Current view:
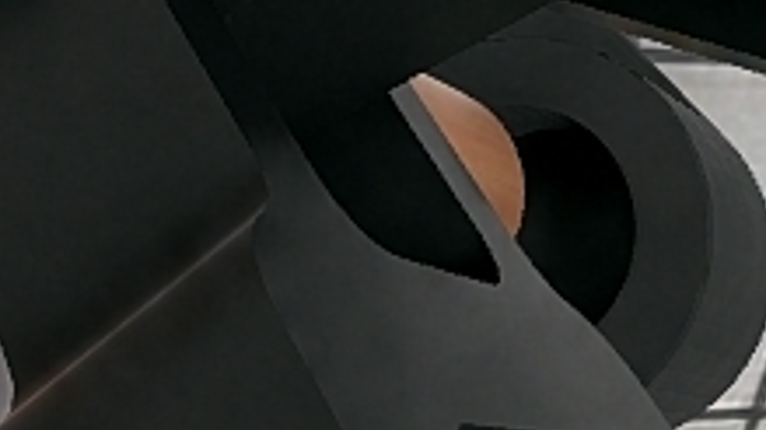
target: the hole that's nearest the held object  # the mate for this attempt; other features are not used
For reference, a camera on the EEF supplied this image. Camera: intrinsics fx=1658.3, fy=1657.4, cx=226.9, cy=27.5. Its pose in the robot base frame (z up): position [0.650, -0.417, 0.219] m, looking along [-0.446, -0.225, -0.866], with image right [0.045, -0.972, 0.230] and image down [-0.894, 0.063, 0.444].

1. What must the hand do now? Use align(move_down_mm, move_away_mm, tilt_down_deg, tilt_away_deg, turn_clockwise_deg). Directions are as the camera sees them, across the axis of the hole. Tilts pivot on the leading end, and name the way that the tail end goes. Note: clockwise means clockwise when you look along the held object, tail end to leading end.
align(0.2, -8.0, 0, 0, 0)
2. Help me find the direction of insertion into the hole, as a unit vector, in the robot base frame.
[-0.56, -0.67, -0.49]
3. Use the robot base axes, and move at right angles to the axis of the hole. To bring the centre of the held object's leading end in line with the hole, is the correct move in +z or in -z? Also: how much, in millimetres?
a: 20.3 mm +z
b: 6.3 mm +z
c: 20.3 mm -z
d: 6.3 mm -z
b
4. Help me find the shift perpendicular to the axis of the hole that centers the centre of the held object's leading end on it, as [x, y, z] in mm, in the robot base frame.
[0.3, -4.9, 6.3]
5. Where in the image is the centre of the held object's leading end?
(425, 198)
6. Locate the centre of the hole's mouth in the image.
(509, 230)
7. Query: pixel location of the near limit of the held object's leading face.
(522, 233)
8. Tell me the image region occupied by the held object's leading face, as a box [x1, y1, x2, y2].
[329, 92, 528, 308]
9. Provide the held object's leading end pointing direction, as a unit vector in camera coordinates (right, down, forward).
[0.52, 0.24, 0.82]
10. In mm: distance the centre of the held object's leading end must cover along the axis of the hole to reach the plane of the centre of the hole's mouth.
8.1 mm
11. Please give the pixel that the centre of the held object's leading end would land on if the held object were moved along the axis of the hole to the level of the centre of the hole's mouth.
(452, 208)
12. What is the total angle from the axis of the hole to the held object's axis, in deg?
0°
